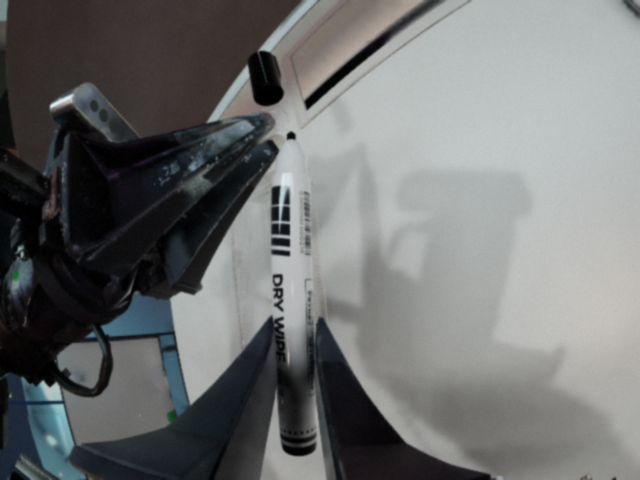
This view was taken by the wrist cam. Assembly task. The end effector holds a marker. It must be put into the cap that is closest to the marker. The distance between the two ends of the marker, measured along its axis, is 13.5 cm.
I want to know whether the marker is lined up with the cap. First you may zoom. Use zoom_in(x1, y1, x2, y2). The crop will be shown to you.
zoom_in(220, 70, 400, 250)
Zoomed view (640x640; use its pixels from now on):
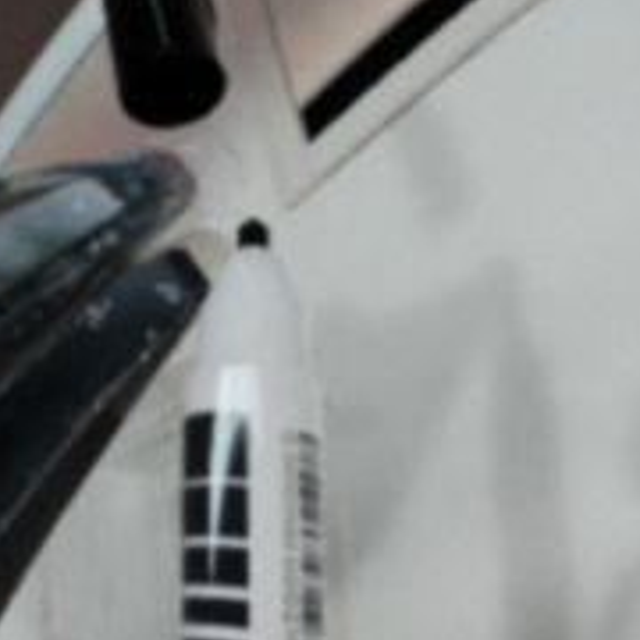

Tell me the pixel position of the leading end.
(253, 216)

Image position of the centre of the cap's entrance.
(173, 90)

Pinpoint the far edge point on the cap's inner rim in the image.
(182, 123)

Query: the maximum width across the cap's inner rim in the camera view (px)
99 px

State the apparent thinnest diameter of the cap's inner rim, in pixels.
70 px

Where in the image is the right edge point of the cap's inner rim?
(221, 77)

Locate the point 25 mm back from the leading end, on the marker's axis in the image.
(252, 404)

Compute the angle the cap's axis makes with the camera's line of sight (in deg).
41.8°

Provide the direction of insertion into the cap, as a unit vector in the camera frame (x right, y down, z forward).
[-0.25, -0.92, 0.30]

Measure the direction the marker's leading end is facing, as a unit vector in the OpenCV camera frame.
[-0.03, -0.99, 0.16]

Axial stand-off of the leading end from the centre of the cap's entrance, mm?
26 mm

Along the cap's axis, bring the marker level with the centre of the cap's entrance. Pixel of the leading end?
(217, 83)

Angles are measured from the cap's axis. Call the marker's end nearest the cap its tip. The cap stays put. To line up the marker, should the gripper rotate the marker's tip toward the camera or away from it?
Rotate the tip 8.0° away from the camera.

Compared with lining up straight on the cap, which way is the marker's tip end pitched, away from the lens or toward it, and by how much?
Toward the lens, 8.0°

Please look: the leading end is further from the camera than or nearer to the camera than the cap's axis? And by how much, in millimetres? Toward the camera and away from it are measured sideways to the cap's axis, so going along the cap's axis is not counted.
further, 1 mm

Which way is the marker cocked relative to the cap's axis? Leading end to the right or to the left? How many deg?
right, 13.0°
